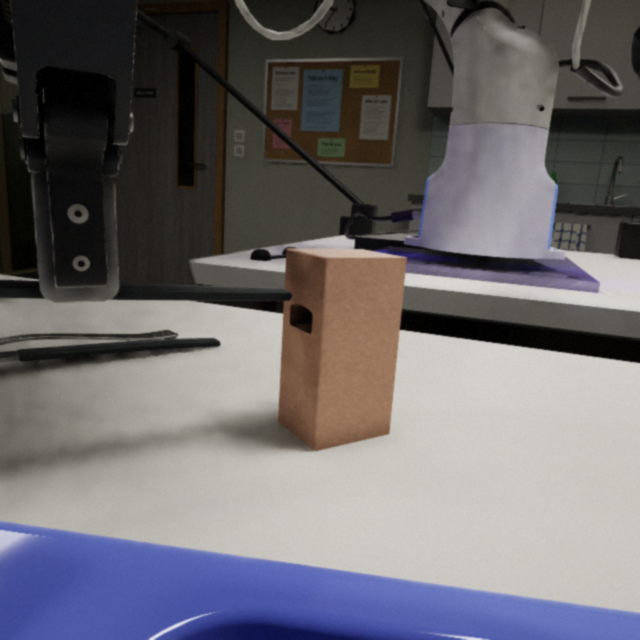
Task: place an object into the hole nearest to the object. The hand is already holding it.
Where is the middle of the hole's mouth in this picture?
[300, 317]

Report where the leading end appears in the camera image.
[288, 293]

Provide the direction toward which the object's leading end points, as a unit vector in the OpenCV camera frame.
[0.88, 0.00, 0.48]

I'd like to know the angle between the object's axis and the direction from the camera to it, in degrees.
65°

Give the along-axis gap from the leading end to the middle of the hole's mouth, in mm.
4.3 mm

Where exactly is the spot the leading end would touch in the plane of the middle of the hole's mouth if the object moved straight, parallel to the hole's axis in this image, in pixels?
[297, 293]

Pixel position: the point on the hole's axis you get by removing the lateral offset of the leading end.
[291, 318]

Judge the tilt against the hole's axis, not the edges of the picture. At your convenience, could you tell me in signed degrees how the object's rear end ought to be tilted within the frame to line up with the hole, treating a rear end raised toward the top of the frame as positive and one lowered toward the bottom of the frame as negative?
-4°

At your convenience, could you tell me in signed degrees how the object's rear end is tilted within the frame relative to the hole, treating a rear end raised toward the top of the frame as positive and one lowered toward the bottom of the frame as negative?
+4°

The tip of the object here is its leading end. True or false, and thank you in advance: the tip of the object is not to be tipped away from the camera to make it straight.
False

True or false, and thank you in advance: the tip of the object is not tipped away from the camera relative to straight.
True

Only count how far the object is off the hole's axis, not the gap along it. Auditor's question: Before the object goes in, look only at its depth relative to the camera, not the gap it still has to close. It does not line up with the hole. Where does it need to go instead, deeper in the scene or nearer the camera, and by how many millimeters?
Nearer the camera, 1.3 mm

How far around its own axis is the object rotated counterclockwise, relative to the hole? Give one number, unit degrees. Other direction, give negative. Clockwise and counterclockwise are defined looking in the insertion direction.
-1

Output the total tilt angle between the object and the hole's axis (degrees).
5°
